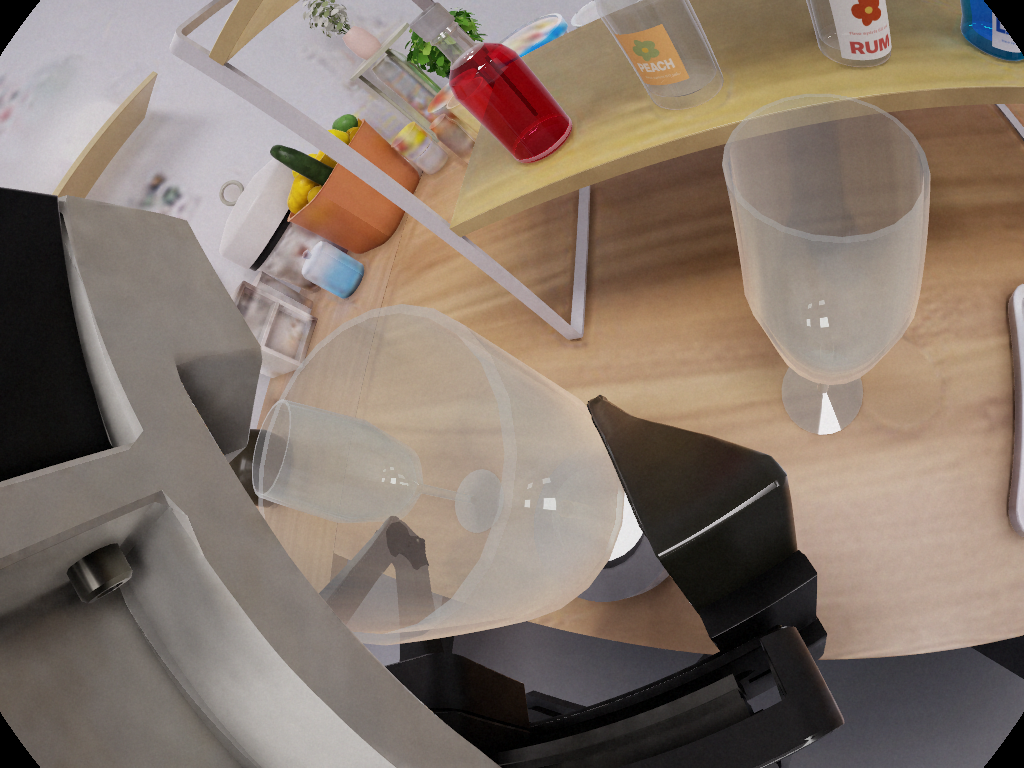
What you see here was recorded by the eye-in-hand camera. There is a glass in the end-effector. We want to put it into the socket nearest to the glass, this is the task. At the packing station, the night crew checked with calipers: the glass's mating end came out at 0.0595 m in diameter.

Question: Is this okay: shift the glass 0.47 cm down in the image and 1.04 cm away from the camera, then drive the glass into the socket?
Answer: No. Tilt the glass's back end 14 degrees away from the camera, pivoting on its leading end. Then make that move, and guide it straight in.
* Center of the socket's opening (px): (600, 521)
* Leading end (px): (598, 513)
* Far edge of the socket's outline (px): (560, 514)
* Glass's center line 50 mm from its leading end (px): (576, 510)
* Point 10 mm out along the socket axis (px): (594, 520)
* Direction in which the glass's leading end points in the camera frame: [0.40, 0.32, 0.86]
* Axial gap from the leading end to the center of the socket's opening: 2.76 cm
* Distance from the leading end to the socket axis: 1.14 cm
